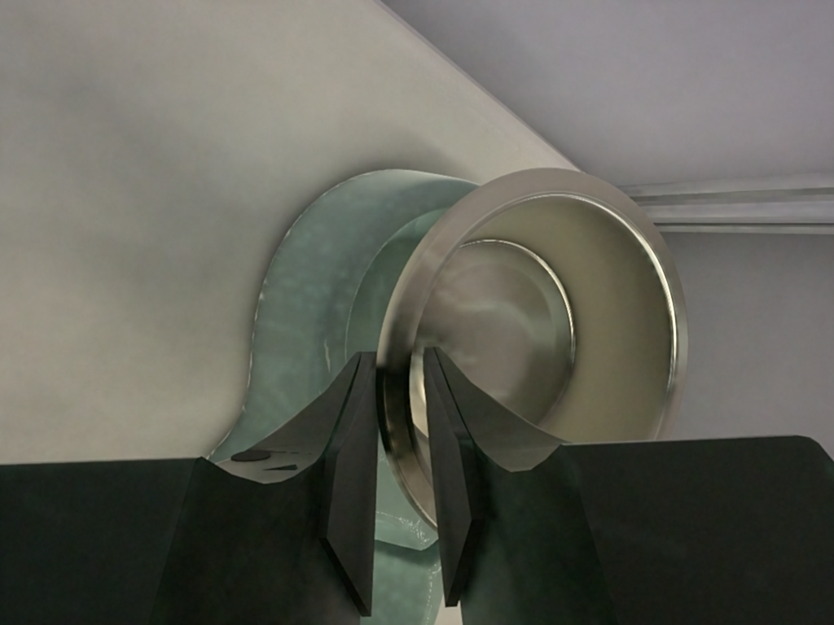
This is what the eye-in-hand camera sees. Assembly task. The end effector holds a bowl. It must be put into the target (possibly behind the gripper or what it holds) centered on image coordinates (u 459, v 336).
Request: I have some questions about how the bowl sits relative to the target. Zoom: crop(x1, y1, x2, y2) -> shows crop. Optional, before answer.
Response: crop(180, 90, 700, 610)
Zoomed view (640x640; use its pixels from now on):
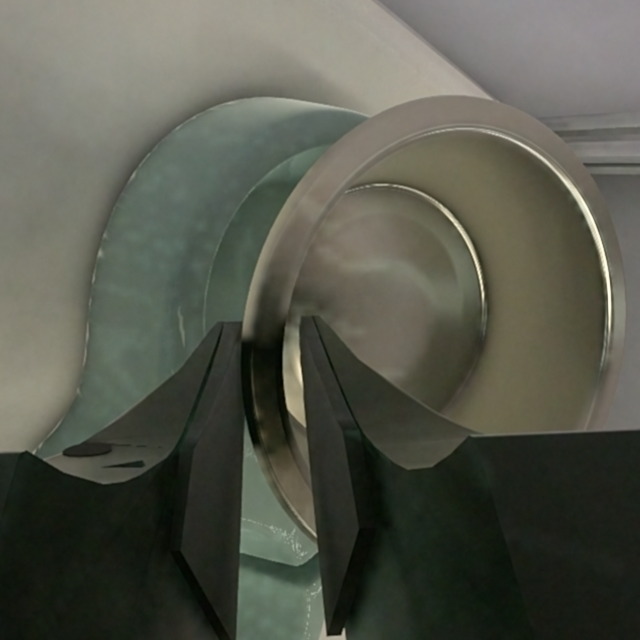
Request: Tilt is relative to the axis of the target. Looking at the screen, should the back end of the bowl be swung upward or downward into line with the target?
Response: downward
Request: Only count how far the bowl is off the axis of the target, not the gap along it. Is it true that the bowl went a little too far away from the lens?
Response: No
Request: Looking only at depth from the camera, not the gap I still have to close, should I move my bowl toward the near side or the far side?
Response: Toward the far side.
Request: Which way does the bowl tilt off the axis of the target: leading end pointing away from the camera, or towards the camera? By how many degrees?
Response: Away, 12 degrees
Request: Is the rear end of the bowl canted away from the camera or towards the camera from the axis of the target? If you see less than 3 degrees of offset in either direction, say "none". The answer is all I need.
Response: Towards
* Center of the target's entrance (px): [344, 302]
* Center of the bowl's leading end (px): [381, 319]
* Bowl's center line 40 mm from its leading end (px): [462, 340]
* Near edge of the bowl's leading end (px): [259, 284]
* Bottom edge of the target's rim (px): [298, 454]
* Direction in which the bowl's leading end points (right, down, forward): [-0.43, -0.07, 0.90]
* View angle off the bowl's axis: 35 degrees
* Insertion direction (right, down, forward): [-0.59, -0.16, 0.79]
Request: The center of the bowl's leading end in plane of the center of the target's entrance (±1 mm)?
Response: No
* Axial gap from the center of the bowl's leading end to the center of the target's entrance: 30 mm
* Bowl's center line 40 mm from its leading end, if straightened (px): [480, 350]
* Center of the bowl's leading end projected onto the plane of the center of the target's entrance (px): [326, 302]
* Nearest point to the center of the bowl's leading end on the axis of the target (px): [400, 319]
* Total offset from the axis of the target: 10 mm
